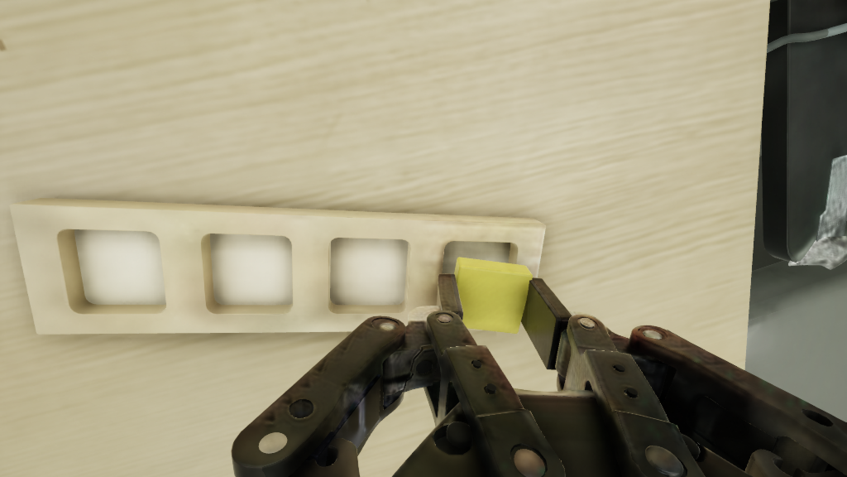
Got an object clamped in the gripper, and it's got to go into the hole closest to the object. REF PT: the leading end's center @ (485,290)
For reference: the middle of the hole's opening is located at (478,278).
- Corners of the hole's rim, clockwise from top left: (444,240), (519,242), (509,313), (437,313)
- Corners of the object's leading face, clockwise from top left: (457,255), (526,264), (512,322), (446,314)
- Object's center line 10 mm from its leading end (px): (489,300)
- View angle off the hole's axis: 28 deg
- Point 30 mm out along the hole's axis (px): (500,306)
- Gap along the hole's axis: 6 mm
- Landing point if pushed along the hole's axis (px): (481,285)
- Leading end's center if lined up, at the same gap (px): (482,283)

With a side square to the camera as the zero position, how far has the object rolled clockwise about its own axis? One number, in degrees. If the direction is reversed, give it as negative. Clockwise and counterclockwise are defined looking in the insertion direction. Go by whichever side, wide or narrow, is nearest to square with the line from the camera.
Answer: 31

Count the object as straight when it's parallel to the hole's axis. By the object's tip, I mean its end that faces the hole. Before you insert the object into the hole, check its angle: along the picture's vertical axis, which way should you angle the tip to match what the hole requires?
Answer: Down

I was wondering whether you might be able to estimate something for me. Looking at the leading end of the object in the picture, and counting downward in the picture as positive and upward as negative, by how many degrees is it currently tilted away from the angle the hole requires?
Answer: -3°

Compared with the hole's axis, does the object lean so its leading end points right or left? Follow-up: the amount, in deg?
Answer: Right, 7 deg

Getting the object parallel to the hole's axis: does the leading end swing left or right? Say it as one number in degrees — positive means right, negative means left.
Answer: -7

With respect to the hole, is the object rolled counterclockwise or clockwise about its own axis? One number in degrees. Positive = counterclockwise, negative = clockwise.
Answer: -4

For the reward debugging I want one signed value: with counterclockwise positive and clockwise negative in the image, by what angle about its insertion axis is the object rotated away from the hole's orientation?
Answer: -4°

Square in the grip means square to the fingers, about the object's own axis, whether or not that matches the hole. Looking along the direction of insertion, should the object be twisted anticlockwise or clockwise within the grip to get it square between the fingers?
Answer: anticlockwise

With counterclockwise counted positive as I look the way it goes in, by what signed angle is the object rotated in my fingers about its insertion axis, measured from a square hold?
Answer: -6°

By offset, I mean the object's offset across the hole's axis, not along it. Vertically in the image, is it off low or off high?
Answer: Low

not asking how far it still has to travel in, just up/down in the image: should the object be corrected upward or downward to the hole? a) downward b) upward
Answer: b
